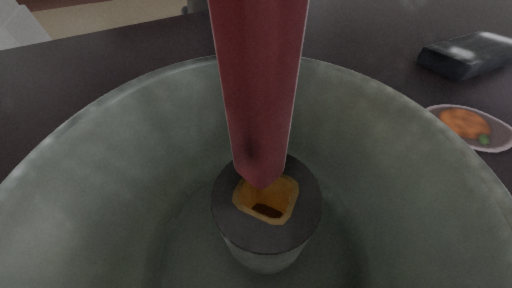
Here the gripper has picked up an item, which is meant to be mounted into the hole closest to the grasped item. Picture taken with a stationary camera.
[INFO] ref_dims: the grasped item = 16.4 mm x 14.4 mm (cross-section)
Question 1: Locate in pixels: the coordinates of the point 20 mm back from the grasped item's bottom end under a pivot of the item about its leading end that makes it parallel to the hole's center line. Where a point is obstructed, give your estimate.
(257, 129)
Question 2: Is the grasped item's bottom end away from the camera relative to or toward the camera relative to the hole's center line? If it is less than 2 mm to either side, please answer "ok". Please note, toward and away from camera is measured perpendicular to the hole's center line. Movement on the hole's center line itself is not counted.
Away
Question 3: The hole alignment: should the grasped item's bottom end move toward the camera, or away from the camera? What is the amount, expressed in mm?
5.1 mm toward
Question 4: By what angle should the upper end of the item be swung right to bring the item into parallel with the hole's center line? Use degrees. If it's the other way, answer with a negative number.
0
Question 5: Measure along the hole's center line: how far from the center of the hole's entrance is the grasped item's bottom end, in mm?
9.9 mm
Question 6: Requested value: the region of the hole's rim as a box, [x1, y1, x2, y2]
[238, 170, 292, 218]
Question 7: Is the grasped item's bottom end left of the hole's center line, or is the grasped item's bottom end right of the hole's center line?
Left
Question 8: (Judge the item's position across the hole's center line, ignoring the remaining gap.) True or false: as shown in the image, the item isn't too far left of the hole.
False
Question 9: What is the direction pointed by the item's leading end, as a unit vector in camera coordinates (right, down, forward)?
[0.02, 0.69, 0.72]
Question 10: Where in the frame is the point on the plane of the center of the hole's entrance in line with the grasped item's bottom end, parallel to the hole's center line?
(259, 180)
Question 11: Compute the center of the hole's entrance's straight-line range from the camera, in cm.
7.9 cm
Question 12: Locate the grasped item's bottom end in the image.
(258, 167)
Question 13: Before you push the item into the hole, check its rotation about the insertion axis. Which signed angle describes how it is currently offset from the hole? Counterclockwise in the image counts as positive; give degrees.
-20°
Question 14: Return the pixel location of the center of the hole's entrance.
(265, 192)
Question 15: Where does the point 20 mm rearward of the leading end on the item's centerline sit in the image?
(258, 126)
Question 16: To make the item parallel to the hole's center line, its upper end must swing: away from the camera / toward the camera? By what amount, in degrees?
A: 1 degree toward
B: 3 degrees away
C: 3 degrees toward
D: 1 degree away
C
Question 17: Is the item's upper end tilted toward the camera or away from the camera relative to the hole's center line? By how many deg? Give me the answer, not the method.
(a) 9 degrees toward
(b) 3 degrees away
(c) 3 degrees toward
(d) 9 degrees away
b
